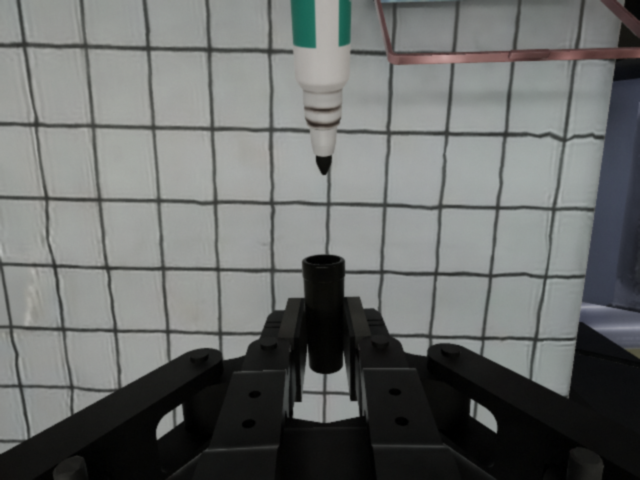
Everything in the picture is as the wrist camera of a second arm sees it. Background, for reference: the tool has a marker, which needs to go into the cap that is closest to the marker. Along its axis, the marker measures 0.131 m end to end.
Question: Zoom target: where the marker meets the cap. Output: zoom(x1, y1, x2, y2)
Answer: zoom(220, 90, 450, 320)
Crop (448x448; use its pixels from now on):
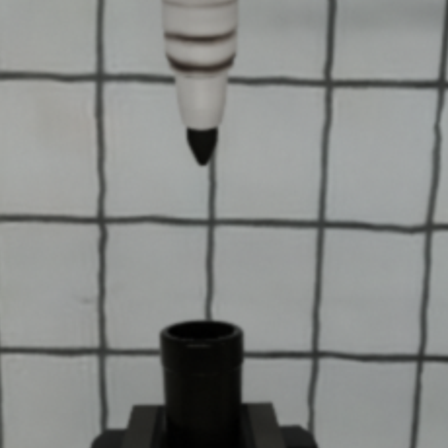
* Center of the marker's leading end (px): (202, 164)
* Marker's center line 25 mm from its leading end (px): (200, 19)
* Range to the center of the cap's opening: 14.6 cm
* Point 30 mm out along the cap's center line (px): (197, 171)
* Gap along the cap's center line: 31.6 mm
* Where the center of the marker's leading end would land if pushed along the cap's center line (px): (206, 337)
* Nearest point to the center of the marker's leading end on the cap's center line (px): (197, 163)
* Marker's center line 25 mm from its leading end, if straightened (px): (199, 14)

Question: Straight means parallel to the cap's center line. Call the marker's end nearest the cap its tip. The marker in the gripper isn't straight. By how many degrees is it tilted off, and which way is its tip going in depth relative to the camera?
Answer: 23.4°, tip away from the camera

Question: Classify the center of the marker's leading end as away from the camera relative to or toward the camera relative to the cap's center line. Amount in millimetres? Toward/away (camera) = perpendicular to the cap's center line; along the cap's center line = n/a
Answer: Toward, 4.7 mm
